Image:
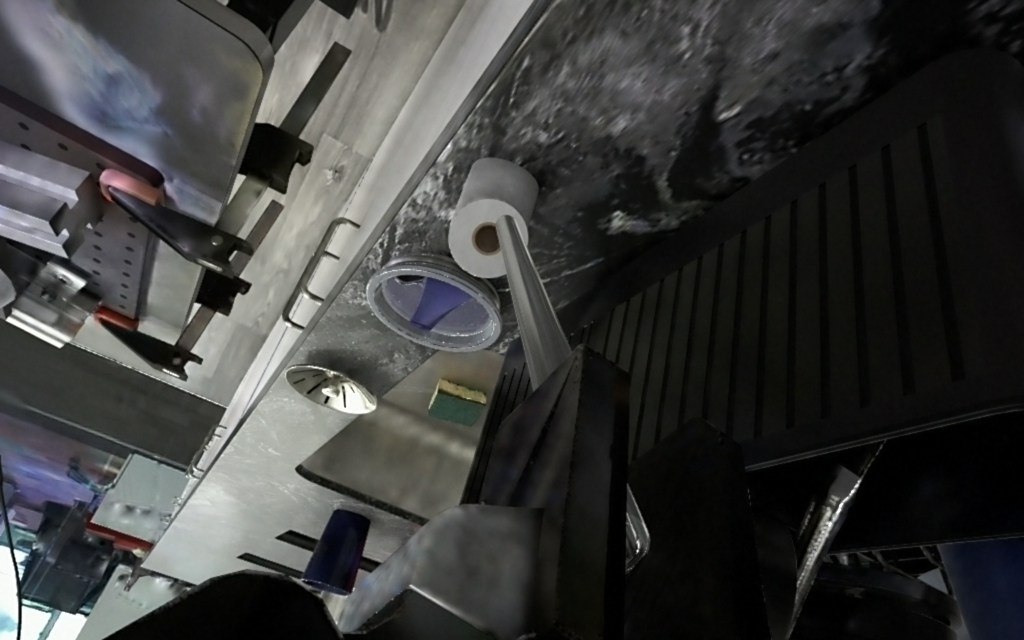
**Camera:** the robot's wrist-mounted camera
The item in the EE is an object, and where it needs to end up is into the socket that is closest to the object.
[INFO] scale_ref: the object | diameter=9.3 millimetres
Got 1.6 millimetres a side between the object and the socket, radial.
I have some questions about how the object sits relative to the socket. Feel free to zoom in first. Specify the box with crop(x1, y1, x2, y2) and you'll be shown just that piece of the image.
crop(450, 160, 550, 260)
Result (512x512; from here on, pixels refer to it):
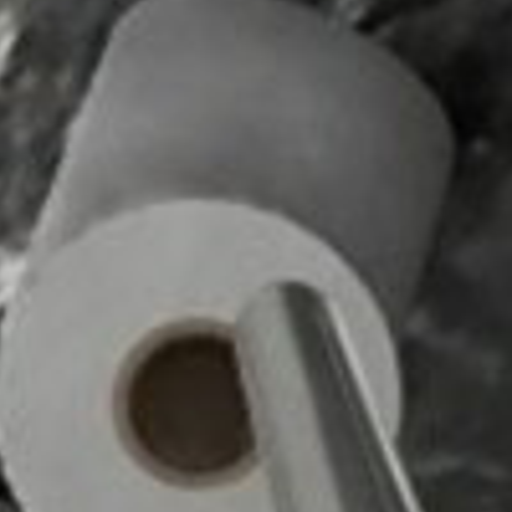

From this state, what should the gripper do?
Shift the object 7 mm left and 7 mm toward the bottom of the picture. Then slide it straight in.
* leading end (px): (288, 335)
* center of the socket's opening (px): (198, 404)
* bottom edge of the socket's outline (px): (199, 474)
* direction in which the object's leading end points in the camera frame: [-0.06, -0.31, 0.95]
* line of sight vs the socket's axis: 9°

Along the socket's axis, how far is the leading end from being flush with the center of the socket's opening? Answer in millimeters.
Unclear from nearly end-on: roughly 0 to 14 mm. A look from the side would help.
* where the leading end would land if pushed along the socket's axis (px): (282, 321)
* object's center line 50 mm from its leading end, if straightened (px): (330, 434)
